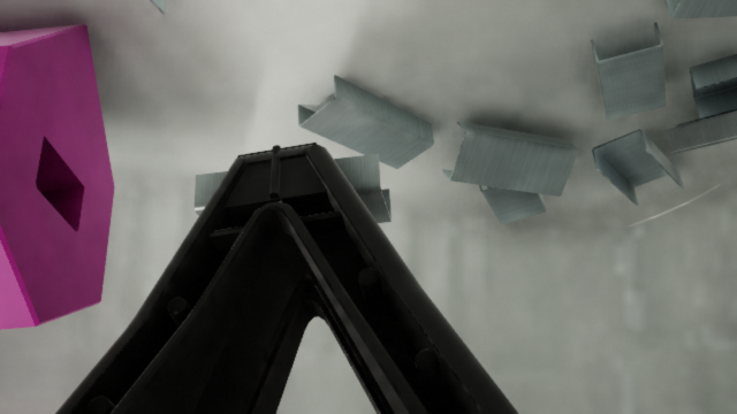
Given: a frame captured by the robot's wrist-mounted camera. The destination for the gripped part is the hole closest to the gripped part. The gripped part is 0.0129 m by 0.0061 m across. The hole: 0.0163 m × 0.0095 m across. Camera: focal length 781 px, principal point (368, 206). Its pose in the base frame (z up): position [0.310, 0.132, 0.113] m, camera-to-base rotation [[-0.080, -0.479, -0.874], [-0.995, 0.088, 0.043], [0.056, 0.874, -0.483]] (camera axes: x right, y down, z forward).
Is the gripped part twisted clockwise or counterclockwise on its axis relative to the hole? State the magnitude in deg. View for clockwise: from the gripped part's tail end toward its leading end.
5 deg counterclockwise
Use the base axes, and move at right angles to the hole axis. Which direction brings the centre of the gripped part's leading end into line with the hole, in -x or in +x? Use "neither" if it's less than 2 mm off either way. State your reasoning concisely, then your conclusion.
Move down in the image ≈ -5.9 mm, along [-0.52, 0.00, 0.86]
Move away from the camera ≈ 2.4 mm, along [-0.86, 0.00, -0.52]
x: -5.9 × -0.52 + 2.4 × -0.86 = 1.0 mm
Answer: neither
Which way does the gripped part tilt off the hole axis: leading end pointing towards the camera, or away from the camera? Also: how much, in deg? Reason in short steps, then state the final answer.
If it were straight, the gripped part would be seen about 76° from end-on
It's seen about 71° from end-on
Its tail end leans 76 - 71 = 5° towards the camera, so its leading end points away from the camera
Answer: 5 deg away
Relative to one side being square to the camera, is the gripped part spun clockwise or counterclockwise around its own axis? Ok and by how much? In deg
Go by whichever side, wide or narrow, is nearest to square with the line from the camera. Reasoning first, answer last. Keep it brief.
Across its leading end, its midline runs from (208, 226) to (209, 192)
Square to the camera, that would run from (211, 227) to (207, 190)
So it's rolled about 26° clockwise
Answer: 26 deg clockwise
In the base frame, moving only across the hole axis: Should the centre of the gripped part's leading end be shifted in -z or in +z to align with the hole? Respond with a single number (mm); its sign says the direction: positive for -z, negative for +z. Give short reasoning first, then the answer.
Move down in the image ≈ -5.9 mm, along [-0.52, 0.00, 0.86]
Move away from the camera ≈ 2.4 mm, along [-0.86, 0.00, -0.52]
z: -5.9 × 0.86 + 2.4 × -0.52 = -6.3 mm
Answer: 6.3
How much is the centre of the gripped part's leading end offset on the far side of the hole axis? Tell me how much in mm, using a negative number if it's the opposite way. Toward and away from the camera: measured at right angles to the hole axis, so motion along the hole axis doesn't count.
-2.4
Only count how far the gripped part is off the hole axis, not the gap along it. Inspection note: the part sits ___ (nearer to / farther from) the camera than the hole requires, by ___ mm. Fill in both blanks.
Nearer to, 2.4 mm
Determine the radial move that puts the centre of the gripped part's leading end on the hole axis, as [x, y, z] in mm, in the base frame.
[1.0, 0.0, -6.3]
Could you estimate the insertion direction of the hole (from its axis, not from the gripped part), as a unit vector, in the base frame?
[0.00, 1.00, 0.00]
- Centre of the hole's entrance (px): (61, 186)
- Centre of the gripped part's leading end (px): (209, 209)
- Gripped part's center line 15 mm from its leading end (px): (299, 199)
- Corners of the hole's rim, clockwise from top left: (44, 135), (84, 187), (77, 234), (35, 186)
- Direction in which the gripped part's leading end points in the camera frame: [-0.99, 0.11, 0.12]
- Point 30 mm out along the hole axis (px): (239, 170)
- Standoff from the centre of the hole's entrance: 24.9 mm
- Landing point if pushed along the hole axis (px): (58, 222)
